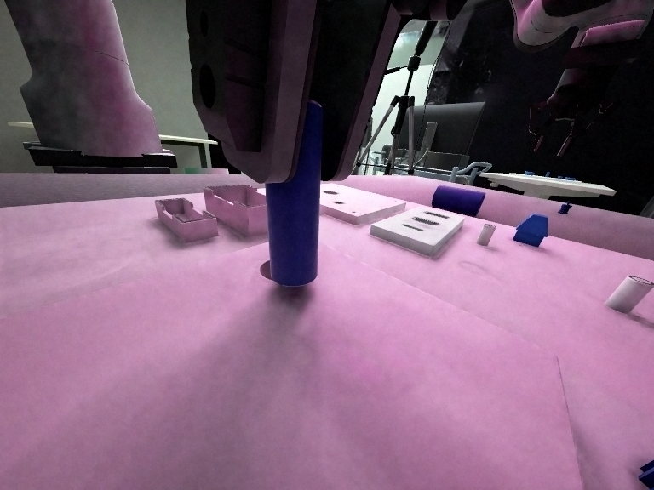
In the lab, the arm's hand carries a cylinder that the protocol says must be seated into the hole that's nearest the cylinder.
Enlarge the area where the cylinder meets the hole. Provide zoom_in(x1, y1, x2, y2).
zoom_in(230, 120, 440, 330)
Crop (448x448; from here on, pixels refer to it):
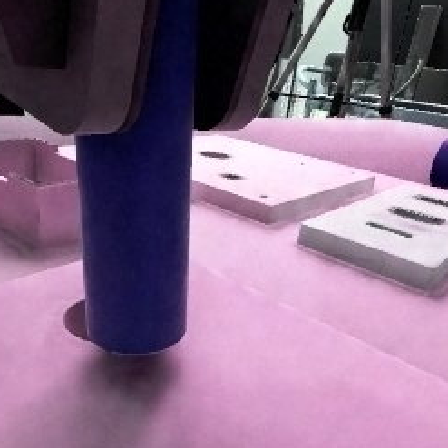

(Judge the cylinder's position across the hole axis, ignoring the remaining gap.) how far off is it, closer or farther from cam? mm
closer, 10.8 mm

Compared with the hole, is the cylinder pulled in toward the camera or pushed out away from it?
Pulled in

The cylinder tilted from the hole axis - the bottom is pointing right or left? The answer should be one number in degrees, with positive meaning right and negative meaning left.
3

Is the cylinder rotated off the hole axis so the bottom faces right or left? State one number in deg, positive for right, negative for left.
3

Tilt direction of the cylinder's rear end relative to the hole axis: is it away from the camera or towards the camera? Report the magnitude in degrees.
Away, 4 degrees

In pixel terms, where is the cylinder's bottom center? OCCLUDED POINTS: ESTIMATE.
[137, 331]

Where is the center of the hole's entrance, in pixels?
[110, 316]

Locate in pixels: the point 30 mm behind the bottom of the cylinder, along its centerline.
[135, 133]

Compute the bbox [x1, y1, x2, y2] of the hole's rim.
[64, 294, 154, 342]

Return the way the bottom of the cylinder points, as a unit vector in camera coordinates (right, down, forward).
[-0.05, 0.93, 0.37]

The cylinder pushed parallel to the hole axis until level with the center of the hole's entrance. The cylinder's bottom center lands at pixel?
[136, 352]

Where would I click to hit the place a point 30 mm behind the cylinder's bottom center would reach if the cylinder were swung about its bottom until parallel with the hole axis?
[146, 136]

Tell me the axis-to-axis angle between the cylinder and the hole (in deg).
5 degrees
